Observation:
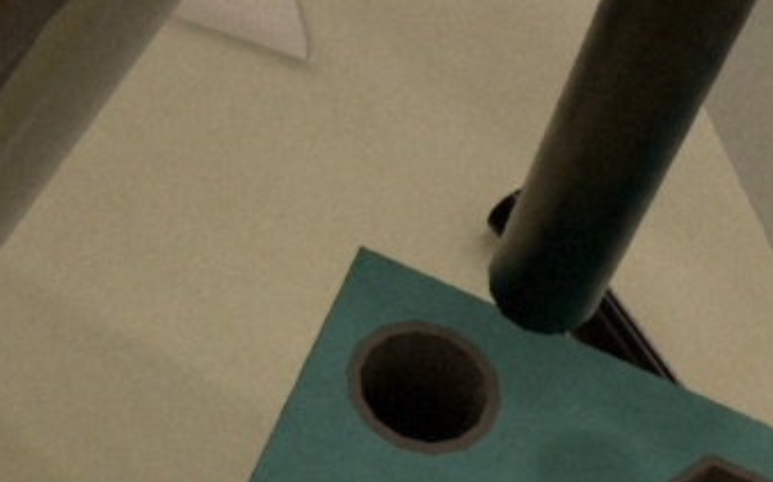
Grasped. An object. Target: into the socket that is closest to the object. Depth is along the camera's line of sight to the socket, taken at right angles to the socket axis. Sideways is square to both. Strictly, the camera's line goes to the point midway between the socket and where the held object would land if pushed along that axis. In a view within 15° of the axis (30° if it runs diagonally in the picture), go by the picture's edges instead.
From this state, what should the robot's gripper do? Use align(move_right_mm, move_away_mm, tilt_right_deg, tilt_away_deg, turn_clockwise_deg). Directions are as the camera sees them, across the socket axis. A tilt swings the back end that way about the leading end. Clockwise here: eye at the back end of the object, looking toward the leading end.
align(-6.8, -4.0, 0, 11, 0)
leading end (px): [545, 281]
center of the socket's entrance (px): [423, 386]
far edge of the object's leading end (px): [566, 233]
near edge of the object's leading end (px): [523, 330]
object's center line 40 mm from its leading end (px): [635, 89]
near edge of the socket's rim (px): [400, 436]
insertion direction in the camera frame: [-0.21, 0.48, 0.85]
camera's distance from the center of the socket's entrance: 29.4 cm
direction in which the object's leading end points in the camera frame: [-0.14, 0.32, 0.94]
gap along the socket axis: 19.4 mm
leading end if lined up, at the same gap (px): [469, 282]
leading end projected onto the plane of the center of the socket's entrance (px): [496, 385]
